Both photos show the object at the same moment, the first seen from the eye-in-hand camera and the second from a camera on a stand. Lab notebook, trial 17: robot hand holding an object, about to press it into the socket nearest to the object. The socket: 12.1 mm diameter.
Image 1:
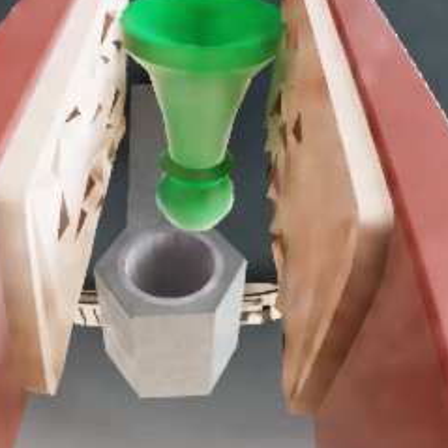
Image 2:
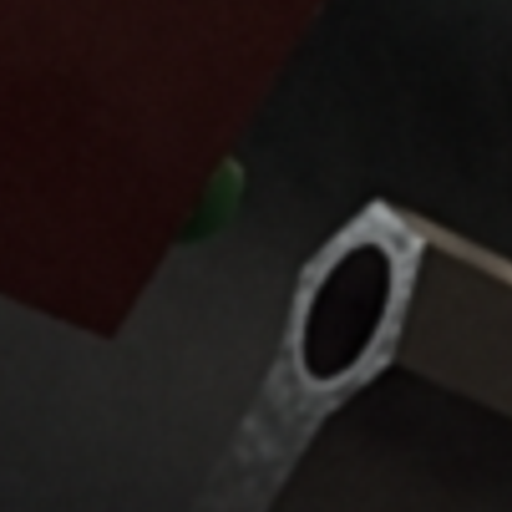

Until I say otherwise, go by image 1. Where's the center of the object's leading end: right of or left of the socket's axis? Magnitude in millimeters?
2.9 mm right
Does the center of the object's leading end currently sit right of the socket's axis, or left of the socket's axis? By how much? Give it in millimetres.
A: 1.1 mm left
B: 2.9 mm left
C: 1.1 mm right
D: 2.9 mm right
D
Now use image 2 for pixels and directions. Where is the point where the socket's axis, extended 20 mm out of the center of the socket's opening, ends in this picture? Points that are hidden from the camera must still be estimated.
(141, 216)
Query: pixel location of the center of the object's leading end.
(234, 205)
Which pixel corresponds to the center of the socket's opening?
(345, 311)
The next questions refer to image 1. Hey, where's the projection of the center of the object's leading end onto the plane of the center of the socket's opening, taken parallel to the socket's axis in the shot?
(192, 282)
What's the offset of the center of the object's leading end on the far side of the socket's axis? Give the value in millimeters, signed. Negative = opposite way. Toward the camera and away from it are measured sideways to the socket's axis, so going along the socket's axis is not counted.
-3.3
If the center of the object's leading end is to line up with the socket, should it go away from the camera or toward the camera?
away
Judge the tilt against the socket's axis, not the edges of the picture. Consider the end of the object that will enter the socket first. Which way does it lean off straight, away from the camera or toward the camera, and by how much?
Toward the camera, 7°
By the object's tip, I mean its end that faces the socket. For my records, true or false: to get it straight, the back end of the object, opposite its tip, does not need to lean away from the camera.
True
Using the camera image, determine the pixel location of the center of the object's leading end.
(193, 220)
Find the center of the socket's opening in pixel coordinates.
(170, 263)
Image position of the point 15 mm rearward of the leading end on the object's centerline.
(198, 113)
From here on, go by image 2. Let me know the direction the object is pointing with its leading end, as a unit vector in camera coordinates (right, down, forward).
[0.88, 0.24, 0.41]
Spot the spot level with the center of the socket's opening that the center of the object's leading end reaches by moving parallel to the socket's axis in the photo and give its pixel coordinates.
(354, 263)
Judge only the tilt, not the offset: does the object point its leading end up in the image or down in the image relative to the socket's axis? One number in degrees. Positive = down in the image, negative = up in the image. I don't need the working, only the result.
-7
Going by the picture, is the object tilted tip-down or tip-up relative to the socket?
tip-up
